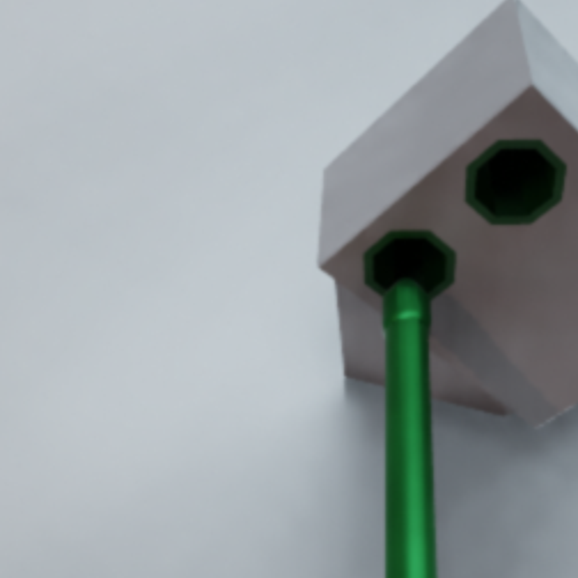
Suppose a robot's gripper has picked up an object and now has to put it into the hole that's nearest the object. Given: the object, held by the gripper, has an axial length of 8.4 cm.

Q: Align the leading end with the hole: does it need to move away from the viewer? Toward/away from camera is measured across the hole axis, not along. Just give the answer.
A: No
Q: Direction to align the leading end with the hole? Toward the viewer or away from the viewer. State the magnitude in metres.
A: Toward, 0.0016 m
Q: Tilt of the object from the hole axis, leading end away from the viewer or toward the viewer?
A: Toward
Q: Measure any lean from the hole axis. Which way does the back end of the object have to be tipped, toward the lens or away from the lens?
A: Toward the lens
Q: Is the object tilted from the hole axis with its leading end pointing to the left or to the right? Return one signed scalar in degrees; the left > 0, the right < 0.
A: 0
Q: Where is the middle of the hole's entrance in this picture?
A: (409, 268)
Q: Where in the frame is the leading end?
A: (405, 284)
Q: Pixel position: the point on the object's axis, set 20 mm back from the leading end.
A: (408, 404)
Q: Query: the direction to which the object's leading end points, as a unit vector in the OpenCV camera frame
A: [-0.01, -0.78, 0.62]
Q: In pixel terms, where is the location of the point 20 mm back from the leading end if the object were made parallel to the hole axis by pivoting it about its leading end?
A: (409, 395)
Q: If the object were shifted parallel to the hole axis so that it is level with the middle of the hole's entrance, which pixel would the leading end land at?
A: (405, 278)
